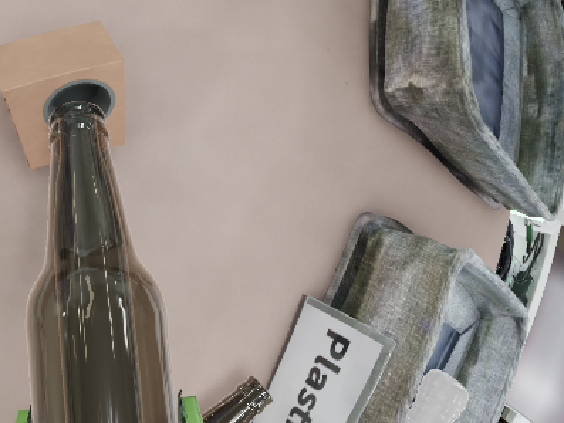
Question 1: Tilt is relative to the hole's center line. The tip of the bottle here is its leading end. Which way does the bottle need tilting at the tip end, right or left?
Left

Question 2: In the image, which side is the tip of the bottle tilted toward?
Right

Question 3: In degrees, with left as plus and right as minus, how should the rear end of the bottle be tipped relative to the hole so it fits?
-11°

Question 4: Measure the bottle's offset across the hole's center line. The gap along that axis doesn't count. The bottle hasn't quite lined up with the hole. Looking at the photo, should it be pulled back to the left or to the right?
It should be pulled back to the right.

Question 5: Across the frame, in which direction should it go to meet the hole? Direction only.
right

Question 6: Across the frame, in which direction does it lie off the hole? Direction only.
left

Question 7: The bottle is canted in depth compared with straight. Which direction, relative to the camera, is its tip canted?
Toward the camera

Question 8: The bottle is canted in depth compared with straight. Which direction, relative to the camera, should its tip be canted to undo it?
Away from the camera

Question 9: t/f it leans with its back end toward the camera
false
